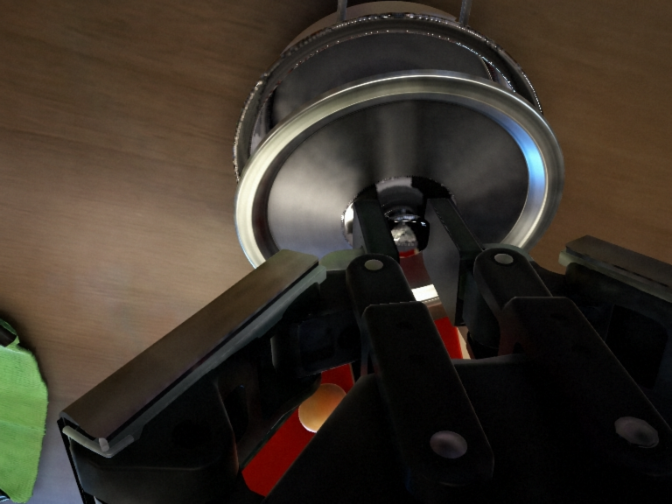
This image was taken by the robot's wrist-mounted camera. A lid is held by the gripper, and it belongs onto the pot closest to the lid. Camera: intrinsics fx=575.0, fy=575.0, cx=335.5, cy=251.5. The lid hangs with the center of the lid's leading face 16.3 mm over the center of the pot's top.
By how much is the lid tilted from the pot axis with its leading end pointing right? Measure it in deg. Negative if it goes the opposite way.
-4

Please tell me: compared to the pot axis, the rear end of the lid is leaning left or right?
Right

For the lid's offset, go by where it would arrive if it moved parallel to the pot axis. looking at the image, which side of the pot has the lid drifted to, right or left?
right

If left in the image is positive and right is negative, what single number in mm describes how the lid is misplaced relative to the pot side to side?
-1.6 mm

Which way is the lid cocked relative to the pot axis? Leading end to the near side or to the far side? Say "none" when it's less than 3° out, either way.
Near side

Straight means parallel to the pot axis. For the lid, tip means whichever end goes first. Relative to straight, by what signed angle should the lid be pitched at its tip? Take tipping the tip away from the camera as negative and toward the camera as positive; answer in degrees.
-6°

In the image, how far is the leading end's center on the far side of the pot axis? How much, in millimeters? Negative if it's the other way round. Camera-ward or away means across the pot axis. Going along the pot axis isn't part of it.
+4.1
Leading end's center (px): (397, 211)
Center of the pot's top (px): (387, 170)
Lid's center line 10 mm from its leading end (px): (402, 234)
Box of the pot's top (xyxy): [233, 13, 546, 278]
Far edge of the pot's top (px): (400, 278)
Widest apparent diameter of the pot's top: 316 px
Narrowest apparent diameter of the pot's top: 262 px
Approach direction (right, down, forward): [0.00, -0.68, 0.73]
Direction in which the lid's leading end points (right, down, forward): [-0.08, -0.74, 0.66]
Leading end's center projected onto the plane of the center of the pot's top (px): (393, 180)
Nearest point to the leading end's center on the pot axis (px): (391, 201)
